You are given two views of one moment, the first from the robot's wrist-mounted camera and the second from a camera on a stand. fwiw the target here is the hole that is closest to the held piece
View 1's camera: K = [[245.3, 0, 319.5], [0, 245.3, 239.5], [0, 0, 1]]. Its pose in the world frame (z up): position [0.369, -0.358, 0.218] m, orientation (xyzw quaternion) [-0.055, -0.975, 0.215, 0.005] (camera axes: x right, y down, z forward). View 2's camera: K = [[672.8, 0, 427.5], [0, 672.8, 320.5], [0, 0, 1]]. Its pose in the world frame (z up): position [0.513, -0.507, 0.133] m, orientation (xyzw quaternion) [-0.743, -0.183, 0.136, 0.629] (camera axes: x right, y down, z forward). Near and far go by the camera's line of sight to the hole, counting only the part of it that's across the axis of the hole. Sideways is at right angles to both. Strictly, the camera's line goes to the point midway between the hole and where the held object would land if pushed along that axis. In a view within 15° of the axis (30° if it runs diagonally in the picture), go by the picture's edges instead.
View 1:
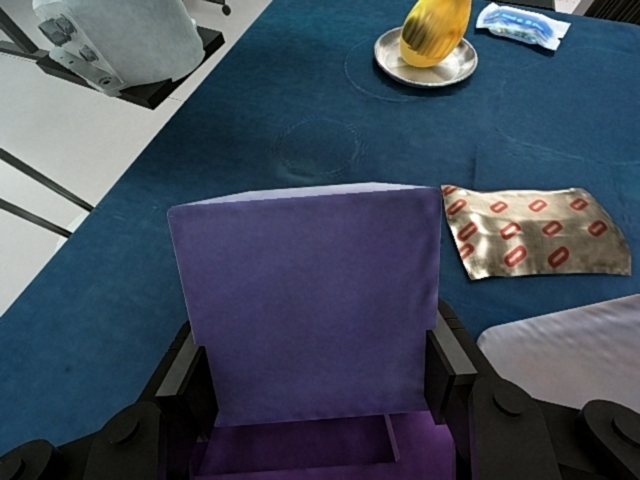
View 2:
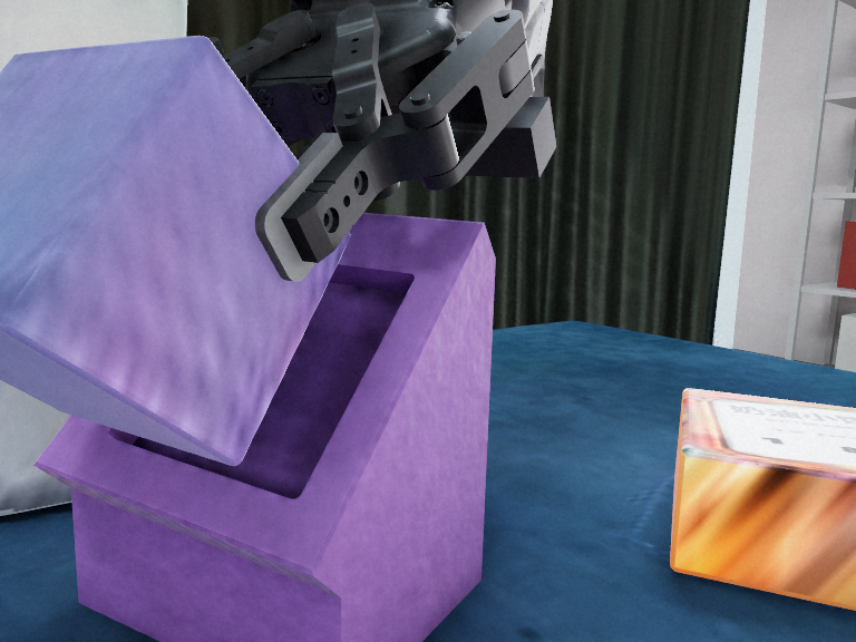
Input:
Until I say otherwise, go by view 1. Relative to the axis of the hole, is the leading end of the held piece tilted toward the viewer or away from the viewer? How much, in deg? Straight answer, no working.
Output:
Toward, 7 degrees
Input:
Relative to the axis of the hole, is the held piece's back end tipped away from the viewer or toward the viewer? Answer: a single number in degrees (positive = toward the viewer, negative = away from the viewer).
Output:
-7
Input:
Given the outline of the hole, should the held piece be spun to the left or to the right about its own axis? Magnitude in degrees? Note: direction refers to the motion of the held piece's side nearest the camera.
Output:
0 degrees
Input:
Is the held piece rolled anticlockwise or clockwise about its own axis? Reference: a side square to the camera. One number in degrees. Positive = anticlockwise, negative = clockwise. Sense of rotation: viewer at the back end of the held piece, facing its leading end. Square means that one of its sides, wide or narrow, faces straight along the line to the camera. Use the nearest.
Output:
-2
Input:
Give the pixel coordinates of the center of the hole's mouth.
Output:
(298,371)
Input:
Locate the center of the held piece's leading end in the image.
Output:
(320,346)
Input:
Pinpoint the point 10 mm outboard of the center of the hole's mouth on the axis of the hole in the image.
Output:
(295,355)
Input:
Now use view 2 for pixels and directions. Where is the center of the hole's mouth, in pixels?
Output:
(262,354)
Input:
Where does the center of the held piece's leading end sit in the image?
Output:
(209,325)
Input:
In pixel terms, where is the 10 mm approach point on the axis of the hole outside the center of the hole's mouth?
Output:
(246,334)
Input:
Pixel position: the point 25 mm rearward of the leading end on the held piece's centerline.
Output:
(152,278)
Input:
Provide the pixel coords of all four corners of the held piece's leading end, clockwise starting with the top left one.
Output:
(186,221), (354,235), (241,469), (66,414)
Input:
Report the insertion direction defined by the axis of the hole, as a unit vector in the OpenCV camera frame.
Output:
[0.29, 0.61, 0.74]
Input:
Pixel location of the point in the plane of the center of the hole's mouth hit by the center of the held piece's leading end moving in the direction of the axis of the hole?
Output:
(231,351)
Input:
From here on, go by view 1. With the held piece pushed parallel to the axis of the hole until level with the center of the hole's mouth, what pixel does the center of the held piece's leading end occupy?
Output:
(322,367)
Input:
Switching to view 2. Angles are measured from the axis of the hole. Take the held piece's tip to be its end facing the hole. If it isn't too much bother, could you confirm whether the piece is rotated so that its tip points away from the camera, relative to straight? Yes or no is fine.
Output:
Yes
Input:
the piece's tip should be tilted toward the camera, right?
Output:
yes
